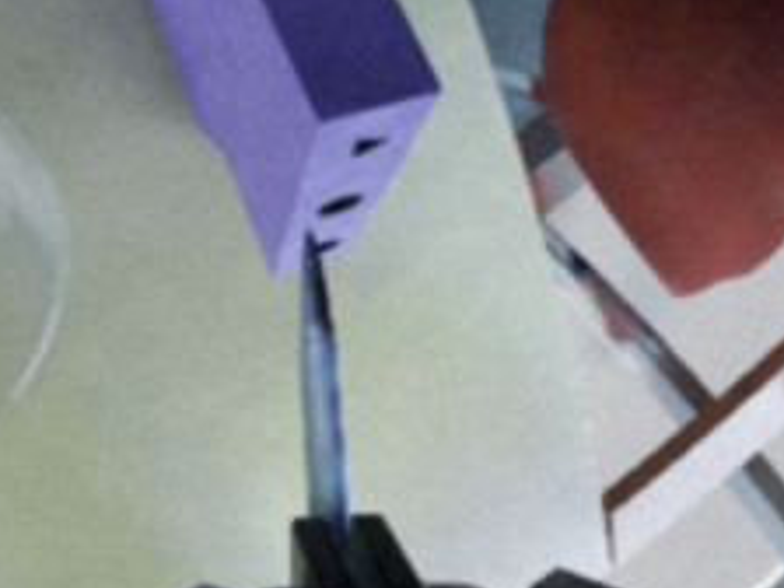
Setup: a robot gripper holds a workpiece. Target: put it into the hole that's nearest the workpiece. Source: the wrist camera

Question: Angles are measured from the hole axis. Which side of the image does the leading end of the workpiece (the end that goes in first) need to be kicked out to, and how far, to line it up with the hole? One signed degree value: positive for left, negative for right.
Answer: 14°

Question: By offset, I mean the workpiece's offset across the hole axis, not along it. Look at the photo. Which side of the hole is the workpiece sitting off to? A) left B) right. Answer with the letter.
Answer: A

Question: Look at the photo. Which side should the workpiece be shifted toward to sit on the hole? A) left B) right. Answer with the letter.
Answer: B

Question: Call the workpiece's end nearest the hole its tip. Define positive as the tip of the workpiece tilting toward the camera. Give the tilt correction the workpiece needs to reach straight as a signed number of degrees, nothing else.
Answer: 17
